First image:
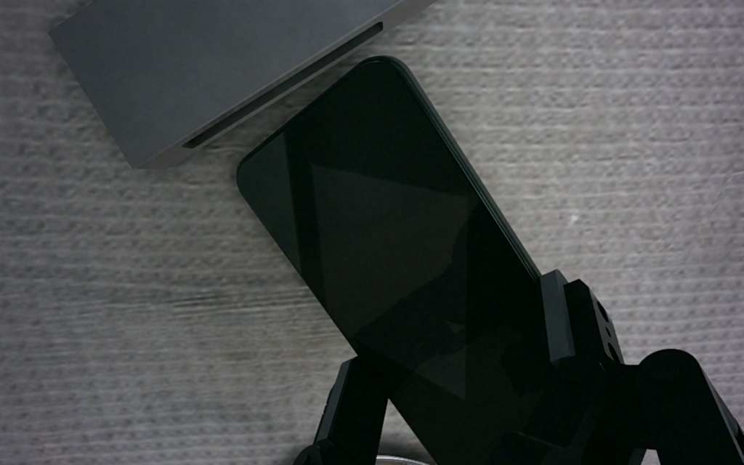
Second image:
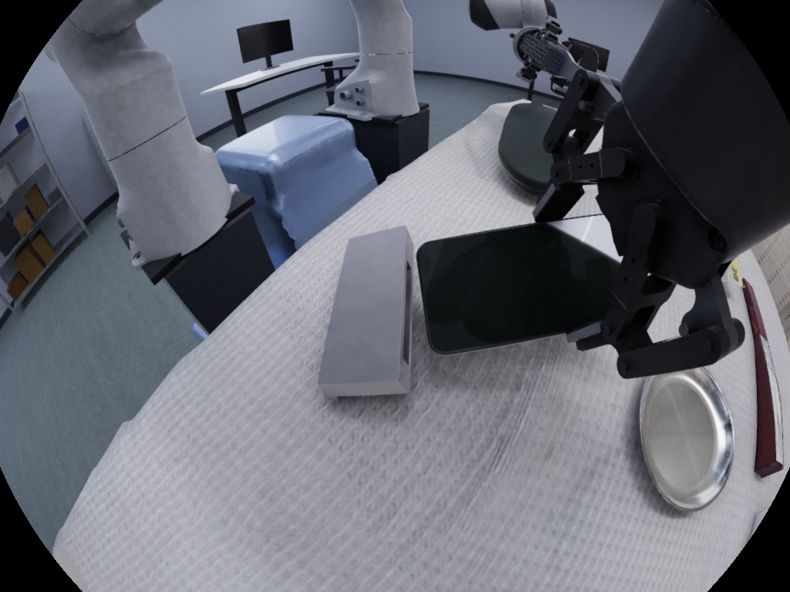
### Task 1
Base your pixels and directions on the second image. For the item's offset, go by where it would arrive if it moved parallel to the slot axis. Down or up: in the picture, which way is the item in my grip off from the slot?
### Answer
up
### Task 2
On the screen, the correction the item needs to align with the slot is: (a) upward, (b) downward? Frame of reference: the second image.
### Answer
(b) downward
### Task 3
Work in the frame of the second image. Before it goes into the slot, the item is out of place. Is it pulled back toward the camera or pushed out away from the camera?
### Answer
Pulled back
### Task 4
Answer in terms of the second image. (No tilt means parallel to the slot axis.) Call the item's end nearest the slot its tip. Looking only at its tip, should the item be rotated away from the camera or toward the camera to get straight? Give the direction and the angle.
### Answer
Away from the camera, 6°
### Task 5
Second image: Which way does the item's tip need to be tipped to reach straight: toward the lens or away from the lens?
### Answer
Away from the lens, by 6°.
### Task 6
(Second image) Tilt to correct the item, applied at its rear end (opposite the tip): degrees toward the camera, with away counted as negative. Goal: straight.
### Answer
6°
